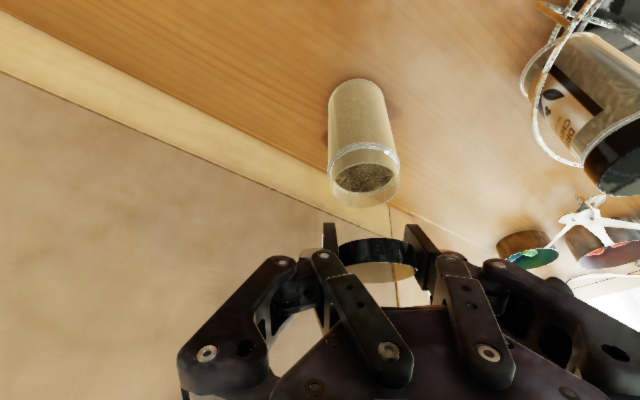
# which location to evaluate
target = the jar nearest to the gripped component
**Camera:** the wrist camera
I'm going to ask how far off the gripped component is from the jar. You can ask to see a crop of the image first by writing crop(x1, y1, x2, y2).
crop(280, 130, 460, 310)
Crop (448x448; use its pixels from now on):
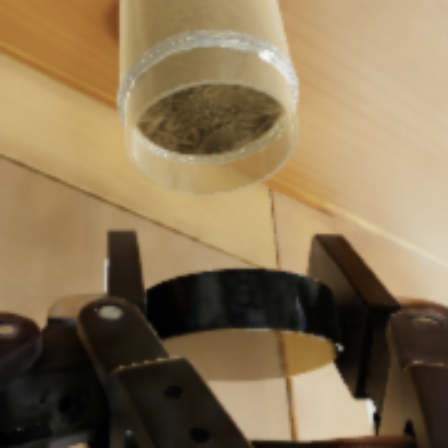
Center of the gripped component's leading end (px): (232, 305)
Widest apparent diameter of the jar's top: 175 px
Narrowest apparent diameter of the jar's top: 115 px
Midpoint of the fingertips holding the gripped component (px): (221, 269)
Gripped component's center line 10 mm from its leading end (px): (235, 348)
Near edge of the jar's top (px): (204, 79)
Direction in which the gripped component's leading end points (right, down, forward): [0.02, -0.86, 0.50]
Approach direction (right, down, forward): [0.03, -0.77, 0.64]
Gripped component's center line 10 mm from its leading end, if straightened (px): (236, 345)
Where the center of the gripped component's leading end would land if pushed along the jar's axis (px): (220, 201)

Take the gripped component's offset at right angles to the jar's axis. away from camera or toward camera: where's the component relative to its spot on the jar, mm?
away from camera, 22.6 mm

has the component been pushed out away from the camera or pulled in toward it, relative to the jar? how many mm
pushed out away from the camera, 22.6 mm

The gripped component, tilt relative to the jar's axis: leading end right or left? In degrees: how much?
Right, 1°

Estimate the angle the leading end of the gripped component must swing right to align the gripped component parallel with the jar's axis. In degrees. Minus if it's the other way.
-1

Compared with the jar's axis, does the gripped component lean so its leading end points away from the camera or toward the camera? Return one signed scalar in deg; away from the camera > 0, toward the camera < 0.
-10

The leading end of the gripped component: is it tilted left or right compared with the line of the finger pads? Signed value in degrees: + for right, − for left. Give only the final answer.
0

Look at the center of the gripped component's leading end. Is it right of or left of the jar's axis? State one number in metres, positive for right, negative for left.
+0.0007
